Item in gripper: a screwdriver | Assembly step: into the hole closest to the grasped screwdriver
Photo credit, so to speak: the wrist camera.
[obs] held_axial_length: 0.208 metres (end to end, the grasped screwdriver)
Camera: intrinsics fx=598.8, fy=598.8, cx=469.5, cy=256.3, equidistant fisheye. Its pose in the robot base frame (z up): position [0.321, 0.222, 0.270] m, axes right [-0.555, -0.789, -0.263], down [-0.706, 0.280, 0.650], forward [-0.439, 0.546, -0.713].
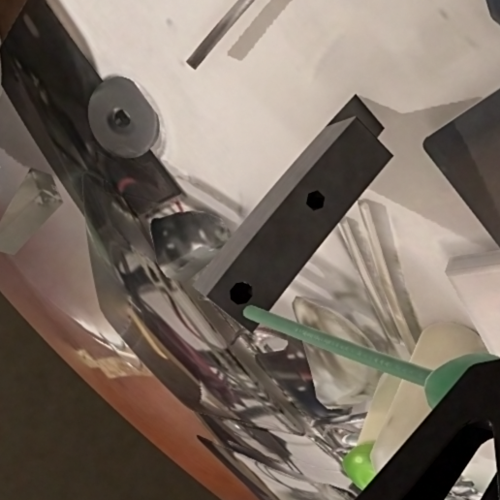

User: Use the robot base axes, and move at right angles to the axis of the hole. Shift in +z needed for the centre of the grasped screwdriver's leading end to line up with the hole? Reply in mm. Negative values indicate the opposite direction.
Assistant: -3.5
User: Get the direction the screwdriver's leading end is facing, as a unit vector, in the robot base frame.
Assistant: [0.08, 0.91, -0.41]
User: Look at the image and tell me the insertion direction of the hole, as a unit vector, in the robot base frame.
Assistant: [0.00, 0.88, -0.48]
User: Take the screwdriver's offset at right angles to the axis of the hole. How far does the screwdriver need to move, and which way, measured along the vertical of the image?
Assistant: 5.5 mm toward the top
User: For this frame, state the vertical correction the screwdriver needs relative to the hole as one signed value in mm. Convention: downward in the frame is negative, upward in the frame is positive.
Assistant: +5.5 mm
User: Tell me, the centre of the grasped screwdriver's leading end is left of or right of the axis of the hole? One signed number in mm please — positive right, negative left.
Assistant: -0.4
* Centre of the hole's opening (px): (241,292)
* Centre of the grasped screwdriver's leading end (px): (249,311)
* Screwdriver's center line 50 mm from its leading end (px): (301,333)
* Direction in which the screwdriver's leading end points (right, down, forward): [-0.65, -0.06, 0.75]
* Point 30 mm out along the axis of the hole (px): (259,302)
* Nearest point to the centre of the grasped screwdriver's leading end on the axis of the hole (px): (249,297)
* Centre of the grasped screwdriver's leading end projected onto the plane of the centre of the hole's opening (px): (241,306)
